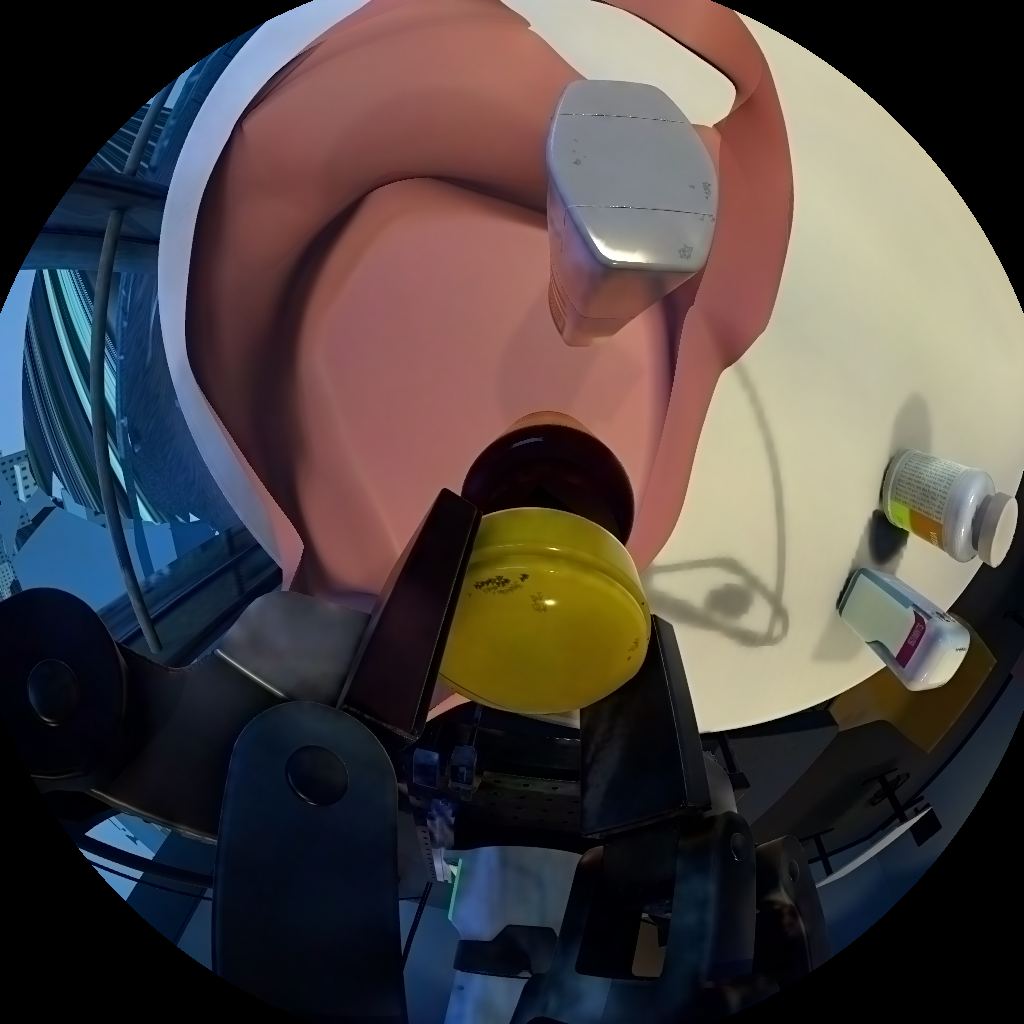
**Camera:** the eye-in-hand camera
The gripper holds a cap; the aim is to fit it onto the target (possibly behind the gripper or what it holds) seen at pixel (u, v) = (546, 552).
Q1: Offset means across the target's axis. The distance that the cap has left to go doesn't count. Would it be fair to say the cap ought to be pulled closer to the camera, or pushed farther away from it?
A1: pulled

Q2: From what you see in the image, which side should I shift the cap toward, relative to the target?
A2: The right

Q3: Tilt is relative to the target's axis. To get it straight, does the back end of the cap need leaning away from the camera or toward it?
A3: Toward the camera

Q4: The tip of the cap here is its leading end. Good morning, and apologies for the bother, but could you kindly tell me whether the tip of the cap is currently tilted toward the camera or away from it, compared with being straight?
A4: Toward

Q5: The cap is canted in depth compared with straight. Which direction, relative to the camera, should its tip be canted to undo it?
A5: Away from the camera
